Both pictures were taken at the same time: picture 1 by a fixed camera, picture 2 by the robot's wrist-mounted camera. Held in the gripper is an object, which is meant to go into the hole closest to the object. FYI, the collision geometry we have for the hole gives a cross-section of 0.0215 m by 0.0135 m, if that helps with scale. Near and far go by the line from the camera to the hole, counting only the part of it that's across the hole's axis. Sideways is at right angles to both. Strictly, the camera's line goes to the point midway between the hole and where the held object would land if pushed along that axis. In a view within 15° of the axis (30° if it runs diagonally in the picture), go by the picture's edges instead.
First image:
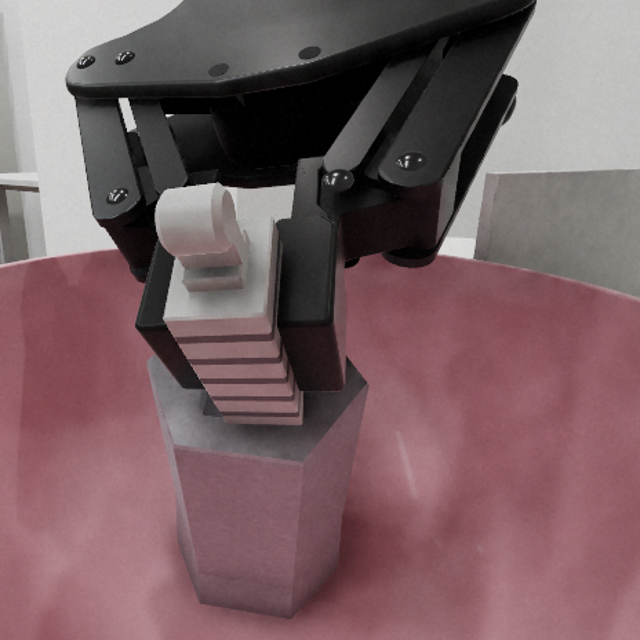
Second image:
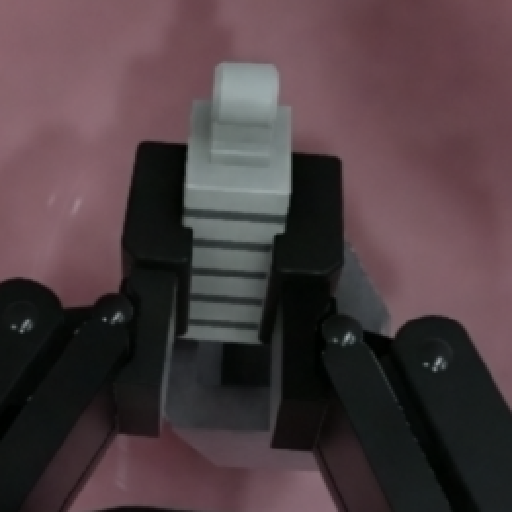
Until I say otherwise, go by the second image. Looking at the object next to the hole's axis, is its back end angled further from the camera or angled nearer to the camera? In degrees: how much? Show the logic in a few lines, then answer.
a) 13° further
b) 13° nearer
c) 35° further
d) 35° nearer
Leading end at [224, 280]
30 mm back along its center line: [240, 132]
If it were straight, that would be at [189, 206]
The difference has a component of 54.3 px further from the camera
At about 8.11 px/mm, that's 54.3 / 8.11 = 6.7 mm
Its back end leans asin(6.7 / 30) = 13° that way, so its leading end points nearer to the camera
So: a
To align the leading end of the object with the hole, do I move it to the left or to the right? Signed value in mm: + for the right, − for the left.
1.3
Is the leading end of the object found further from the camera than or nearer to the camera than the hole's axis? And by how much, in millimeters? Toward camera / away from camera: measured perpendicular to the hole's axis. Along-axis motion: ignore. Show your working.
The second image: leading end at [224, 280], hole at [248, 310]
The first image: leading end at [267, 365], hole at [253, 370]
Let g be the gap along the axis, d the offset away from the second image's camera, and s the offset to the right in the second image
s ≈ -1.3 mm
In the second image it looks 5.1 mm out along the axis: 0.27 g + 0.96 d + 0.02 s = 5.1
In the first image it looks 0.8 mm out along the axis: 0.68 g - 0.7 d - 0.22 s = 0.8
Solving: g = 4.8 mm, d = 4.0 mm
So: further, 4.0 mm
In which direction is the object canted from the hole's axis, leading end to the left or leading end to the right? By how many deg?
left, 17°
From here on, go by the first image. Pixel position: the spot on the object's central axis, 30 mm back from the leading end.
[214, 255]
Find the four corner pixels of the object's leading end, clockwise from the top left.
[237, 314], [305, 311], [302, 425], [225, 424]
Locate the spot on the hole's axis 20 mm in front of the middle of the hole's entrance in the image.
[250, 279]
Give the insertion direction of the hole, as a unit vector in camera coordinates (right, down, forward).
[0.06, 0.77, 0.64]
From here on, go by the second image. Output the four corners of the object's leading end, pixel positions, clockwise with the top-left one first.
[185, 220], [269, 226], [266, 345], [176, 338]
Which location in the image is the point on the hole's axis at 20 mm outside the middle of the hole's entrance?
[230, 270]
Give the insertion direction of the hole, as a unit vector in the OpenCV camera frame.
[0.18, 0.31, 0.93]
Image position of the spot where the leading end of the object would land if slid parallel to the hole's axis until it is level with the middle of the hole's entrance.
[228, 289]
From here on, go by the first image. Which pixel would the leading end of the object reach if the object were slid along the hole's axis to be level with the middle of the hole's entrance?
[267, 385]
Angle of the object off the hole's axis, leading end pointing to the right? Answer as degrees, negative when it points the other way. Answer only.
12
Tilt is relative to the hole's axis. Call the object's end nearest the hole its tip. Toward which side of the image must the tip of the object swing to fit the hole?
Left
